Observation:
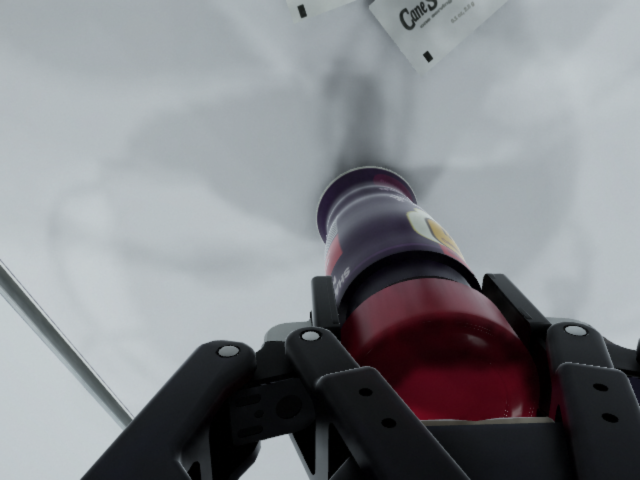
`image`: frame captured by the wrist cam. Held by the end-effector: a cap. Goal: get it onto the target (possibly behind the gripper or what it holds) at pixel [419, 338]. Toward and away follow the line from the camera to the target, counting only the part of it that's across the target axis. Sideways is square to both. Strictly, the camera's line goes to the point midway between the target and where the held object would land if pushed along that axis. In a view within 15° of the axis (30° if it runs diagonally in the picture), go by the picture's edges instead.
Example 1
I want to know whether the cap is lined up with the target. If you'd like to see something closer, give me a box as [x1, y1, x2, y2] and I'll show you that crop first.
[230, 160, 550, 480]
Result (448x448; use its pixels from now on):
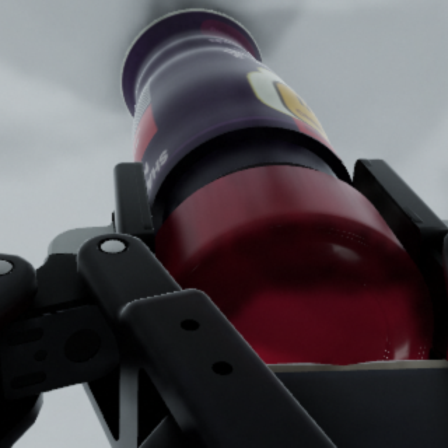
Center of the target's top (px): (265, 250)
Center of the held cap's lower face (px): (269, 281)
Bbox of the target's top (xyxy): [168, 162, 361, 329]
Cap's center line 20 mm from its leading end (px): (293, 343)
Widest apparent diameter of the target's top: 199 px
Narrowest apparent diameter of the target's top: 162 px
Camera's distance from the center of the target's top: 16.4 cm
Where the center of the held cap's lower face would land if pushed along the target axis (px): (256, 251)
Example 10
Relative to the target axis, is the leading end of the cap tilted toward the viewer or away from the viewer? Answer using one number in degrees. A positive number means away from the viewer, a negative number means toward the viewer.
+4
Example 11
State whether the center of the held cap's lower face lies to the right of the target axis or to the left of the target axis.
Left
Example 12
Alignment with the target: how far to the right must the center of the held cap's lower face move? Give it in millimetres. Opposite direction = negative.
+1.8
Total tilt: 4°
